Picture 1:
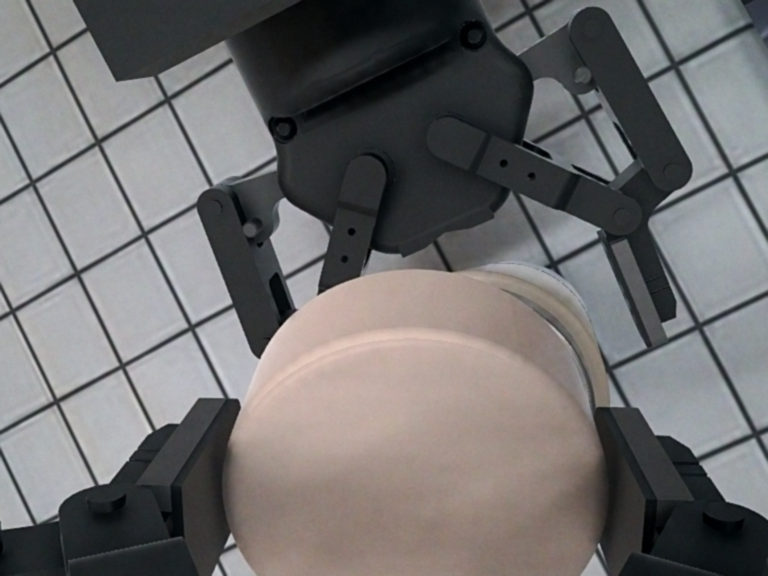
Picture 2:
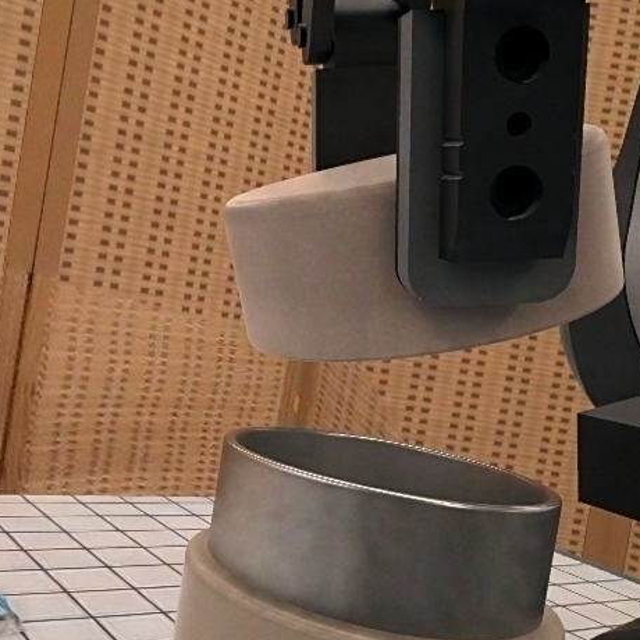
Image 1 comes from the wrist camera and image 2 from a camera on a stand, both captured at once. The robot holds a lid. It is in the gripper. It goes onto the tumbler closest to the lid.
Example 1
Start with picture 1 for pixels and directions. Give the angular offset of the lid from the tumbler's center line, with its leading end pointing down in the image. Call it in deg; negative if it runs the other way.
-21
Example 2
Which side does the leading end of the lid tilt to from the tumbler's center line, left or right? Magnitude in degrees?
8° left
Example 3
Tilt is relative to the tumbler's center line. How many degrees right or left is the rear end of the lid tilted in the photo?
8° right.
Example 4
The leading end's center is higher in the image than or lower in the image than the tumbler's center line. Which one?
Higher
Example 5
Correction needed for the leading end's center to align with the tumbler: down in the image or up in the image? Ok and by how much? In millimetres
4.3 mm down
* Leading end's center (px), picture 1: (416, 422)
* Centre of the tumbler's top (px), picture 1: (464, 417)
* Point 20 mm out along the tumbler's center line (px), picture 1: (452, 437)
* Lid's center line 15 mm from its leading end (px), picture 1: (414, 469)
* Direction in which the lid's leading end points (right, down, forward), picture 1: [0.05, -0.41, 0.91]
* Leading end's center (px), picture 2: (423, 306)
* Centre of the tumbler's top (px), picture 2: (385, 460)
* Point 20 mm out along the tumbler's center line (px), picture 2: (404, 346)
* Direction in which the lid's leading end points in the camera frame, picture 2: [0.22, 0.96, 0.20]
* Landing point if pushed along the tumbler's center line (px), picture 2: (399, 457)
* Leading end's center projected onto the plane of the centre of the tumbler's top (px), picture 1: (438, 397)
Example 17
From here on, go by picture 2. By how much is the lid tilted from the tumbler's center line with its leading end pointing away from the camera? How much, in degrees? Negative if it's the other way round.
+15
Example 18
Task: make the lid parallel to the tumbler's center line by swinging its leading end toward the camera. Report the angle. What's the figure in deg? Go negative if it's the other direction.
+15
